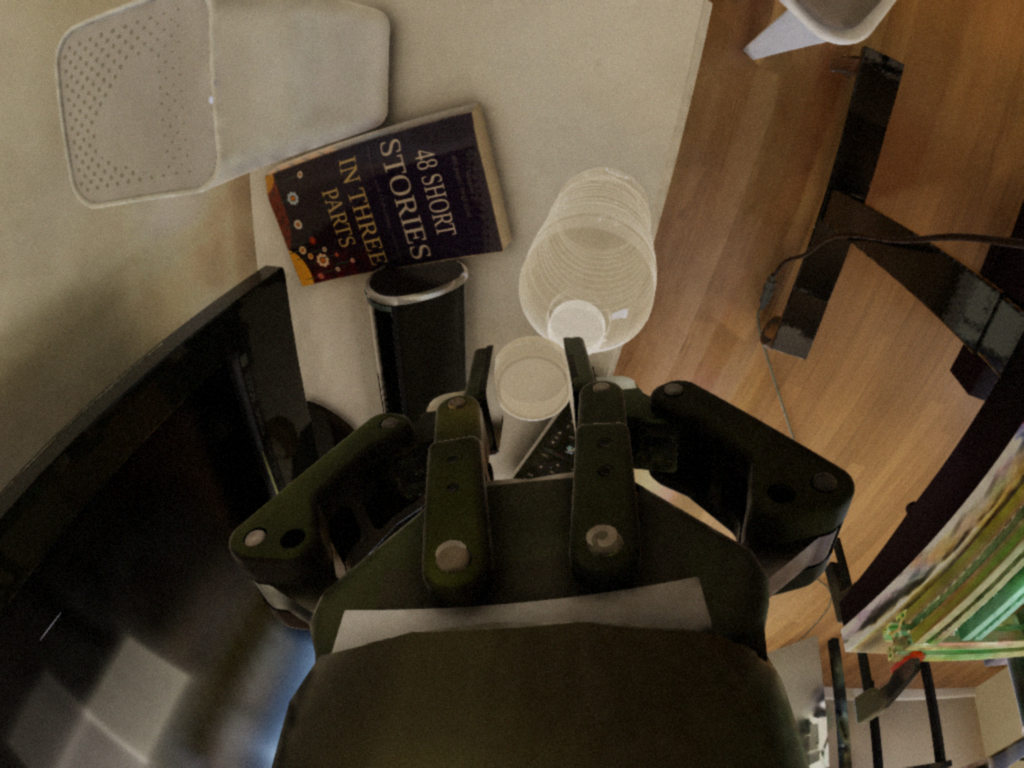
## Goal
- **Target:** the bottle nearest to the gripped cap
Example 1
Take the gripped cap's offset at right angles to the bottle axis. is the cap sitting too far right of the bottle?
no
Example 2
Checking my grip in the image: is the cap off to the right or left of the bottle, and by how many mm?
Left, 10.8 mm
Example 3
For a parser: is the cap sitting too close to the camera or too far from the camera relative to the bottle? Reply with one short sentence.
It is too far from the camera.
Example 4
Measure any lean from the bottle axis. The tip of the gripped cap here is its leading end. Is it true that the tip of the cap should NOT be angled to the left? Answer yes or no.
yes
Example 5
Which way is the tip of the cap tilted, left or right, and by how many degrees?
Left, 9.9 degrees
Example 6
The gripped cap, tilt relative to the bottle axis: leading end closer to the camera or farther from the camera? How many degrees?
farther, 8.8°
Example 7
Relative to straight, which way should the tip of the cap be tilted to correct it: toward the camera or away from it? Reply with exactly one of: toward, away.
toward
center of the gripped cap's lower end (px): [532, 372]
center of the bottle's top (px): [575, 332]
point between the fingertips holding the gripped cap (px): [532, 366]
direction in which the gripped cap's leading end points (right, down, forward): [0.03, -0.49, 0.87]
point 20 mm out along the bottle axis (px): [568, 360]
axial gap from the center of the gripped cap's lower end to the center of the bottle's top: 23.0 mm
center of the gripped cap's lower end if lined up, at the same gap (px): [567, 365]
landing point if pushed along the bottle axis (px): [544, 339]
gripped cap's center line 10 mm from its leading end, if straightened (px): [527, 388]
